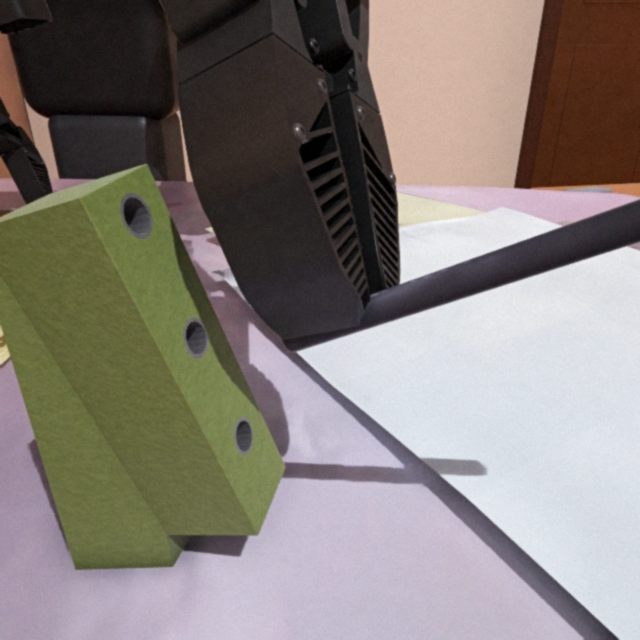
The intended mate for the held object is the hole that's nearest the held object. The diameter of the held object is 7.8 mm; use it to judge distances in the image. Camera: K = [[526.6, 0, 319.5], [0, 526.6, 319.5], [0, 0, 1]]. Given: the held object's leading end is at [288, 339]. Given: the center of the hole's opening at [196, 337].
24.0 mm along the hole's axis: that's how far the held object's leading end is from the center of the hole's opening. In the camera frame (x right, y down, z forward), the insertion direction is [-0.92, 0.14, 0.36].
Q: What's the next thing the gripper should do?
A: Swing the held object's tail end 9° down in the image and 8° away from the camera, pivoting on its leading end. Shift the held object 4 mm up in the image and 8 mm towards the camera. Then guide it straight in.
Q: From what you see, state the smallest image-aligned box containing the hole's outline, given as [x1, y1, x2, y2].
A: [186, 321, 206, 354]
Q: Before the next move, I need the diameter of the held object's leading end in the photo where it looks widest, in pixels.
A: 29 px
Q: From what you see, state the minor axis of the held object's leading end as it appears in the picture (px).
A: 16 px
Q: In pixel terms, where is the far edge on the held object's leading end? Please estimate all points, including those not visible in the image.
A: [296, 337]
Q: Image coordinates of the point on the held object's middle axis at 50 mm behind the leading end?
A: [465, 279]
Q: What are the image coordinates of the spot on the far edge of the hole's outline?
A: [205, 336]
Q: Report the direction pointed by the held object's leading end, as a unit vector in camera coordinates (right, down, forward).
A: [-0.83, 0.29, 0.48]
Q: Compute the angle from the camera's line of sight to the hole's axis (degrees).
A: 55°
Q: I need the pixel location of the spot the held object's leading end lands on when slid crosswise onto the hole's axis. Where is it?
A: [274, 325]
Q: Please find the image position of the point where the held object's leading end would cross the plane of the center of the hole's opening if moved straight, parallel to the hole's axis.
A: [213, 349]
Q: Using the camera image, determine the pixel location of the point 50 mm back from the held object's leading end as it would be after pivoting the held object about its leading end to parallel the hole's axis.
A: [478, 311]
